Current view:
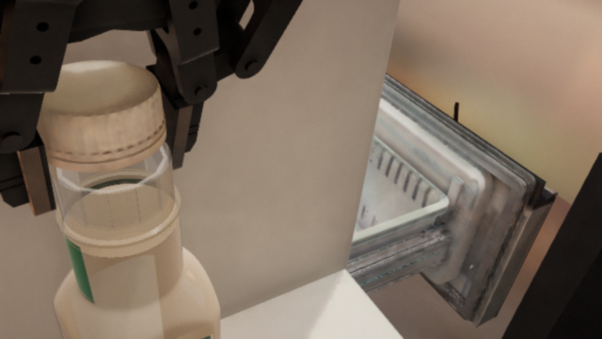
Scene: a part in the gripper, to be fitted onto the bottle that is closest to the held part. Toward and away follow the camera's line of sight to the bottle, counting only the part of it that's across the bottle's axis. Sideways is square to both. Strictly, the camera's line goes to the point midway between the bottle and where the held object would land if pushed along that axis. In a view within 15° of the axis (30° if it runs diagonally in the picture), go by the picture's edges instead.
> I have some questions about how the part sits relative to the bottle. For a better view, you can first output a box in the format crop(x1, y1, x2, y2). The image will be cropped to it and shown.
crop(0, 10, 220, 230)
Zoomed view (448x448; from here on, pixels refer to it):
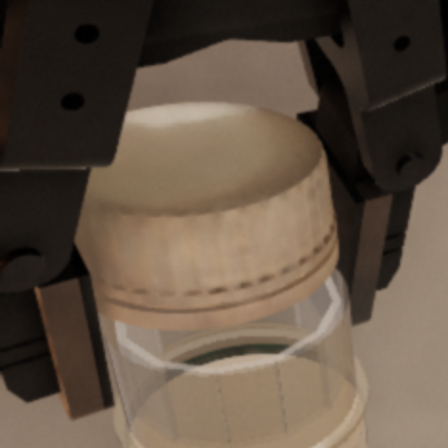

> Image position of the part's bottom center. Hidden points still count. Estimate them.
(209, 258)

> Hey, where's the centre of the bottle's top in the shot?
(229, 304)

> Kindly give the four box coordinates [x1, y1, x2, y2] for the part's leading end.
[71, 198, 338, 330]

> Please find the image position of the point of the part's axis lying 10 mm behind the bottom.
(199, 204)

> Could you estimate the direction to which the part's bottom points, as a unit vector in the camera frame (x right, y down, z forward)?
[-0.07, 0.81, 0.58]

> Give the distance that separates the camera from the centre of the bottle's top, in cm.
18.0 cm

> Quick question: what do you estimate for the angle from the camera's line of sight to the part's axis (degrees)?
59

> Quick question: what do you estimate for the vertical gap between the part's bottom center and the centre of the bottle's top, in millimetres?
6

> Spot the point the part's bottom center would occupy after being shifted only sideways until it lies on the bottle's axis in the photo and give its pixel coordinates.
(223, 272)

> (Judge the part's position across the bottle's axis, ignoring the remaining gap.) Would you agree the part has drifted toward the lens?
No

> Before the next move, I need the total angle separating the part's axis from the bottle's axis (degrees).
1
